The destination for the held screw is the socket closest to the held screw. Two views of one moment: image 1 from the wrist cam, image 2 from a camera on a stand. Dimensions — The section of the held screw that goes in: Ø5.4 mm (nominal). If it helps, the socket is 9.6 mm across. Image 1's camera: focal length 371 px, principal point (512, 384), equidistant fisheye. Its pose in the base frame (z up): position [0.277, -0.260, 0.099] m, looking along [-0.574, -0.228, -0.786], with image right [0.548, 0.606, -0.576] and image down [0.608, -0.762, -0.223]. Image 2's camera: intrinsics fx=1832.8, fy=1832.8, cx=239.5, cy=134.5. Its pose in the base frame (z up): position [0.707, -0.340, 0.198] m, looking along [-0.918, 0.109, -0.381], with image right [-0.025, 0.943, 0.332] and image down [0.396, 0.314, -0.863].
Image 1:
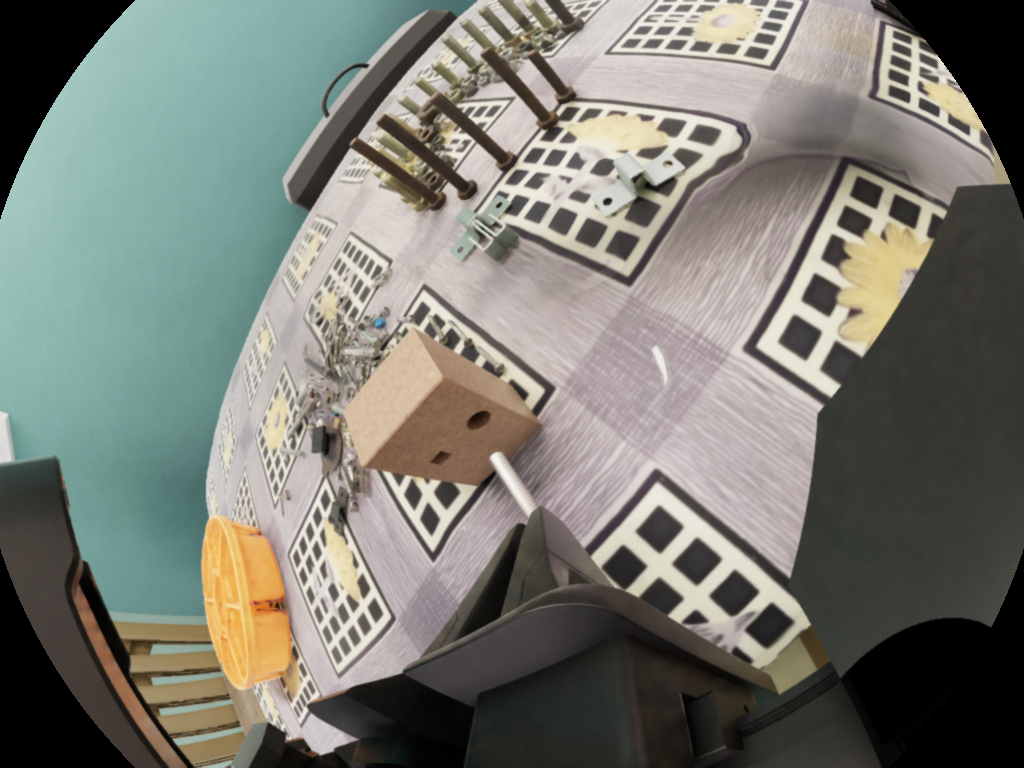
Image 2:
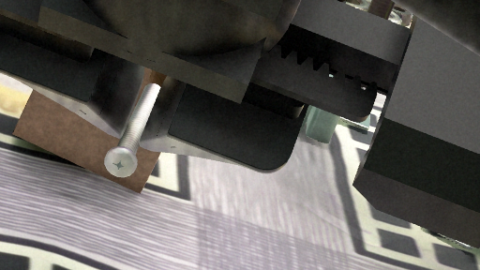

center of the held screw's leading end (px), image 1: (494, 455)
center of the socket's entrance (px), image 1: (478, 420)
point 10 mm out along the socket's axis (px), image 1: (492, 440)
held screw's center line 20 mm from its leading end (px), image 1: (526, 503)
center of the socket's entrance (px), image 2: (165, 77)
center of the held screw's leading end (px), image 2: (153, 90)
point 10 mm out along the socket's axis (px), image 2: (161, 89)
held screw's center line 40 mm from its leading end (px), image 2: (125, 151)
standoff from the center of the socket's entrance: 15.1 mm
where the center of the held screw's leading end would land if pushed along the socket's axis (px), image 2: (159, 72)
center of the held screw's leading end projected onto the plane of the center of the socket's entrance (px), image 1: (473, 423)
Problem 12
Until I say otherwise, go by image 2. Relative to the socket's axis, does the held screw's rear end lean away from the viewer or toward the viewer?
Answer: away
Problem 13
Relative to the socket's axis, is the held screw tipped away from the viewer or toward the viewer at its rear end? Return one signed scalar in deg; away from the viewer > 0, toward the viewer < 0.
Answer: 4.3
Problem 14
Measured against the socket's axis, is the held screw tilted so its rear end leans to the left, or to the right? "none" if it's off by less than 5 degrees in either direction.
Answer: none
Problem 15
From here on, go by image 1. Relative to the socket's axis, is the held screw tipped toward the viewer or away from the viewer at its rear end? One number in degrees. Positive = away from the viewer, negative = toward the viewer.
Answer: 5.0
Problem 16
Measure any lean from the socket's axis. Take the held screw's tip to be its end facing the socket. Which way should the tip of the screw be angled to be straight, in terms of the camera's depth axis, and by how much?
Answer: Away from the camera, 5.0°
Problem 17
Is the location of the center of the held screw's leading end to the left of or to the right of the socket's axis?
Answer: left
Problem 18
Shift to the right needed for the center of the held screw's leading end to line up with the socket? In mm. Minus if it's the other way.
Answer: 2.1
